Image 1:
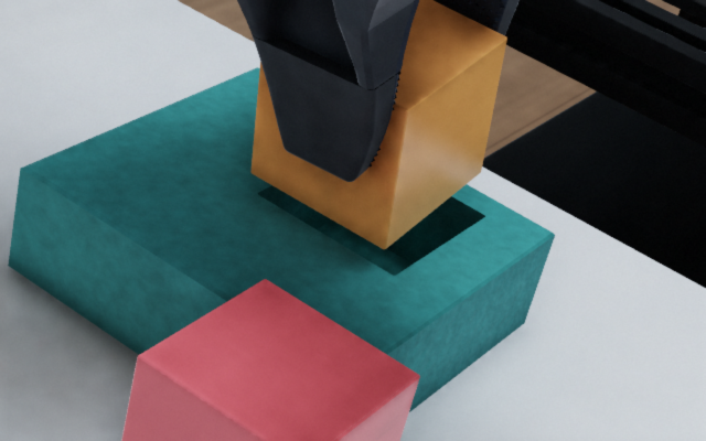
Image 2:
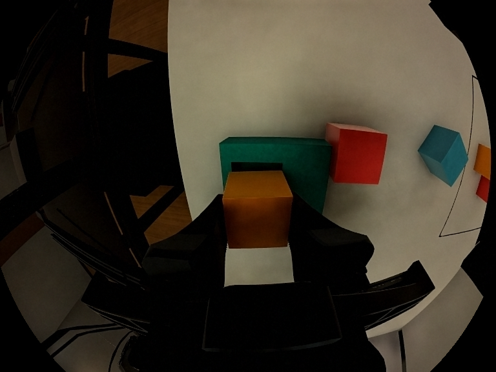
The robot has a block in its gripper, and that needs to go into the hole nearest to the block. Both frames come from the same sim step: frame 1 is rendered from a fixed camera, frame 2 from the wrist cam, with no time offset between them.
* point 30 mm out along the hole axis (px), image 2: (251, 205)

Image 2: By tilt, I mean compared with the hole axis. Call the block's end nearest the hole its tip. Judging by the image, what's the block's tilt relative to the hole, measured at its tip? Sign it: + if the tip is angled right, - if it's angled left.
-9°

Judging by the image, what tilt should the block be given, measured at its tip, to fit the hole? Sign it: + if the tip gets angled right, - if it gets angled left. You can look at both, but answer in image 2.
9°
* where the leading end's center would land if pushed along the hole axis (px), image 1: (360, 198)
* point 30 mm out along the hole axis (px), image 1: (402, 98)
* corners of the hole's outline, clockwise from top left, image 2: (231, 161), (282, 163), (280, 208), (234, 205)

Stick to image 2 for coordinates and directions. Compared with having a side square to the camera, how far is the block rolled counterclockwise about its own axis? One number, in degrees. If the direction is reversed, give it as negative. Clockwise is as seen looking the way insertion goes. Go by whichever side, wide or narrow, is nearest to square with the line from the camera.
-2
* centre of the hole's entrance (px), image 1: (373, 205)

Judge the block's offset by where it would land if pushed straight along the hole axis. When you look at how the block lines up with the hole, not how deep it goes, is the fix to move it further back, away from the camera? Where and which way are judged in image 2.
No

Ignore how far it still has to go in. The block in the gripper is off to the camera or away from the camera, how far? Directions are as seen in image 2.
Away from the camera, 3.6 mm.
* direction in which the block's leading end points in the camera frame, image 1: [-0.11, 0.76, 0.64]
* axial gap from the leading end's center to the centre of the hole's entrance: 7.2 mm
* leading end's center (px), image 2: (256, 194)
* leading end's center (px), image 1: (367, 173)
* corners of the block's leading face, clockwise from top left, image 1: (249, 173), (352, 103), (481, 173), (384, 252)

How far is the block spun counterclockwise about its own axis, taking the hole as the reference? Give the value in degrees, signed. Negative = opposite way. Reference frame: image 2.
0
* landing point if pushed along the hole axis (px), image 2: (257, 190)
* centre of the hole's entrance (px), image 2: (257, 185)
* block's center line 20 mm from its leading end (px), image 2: (257, 208)
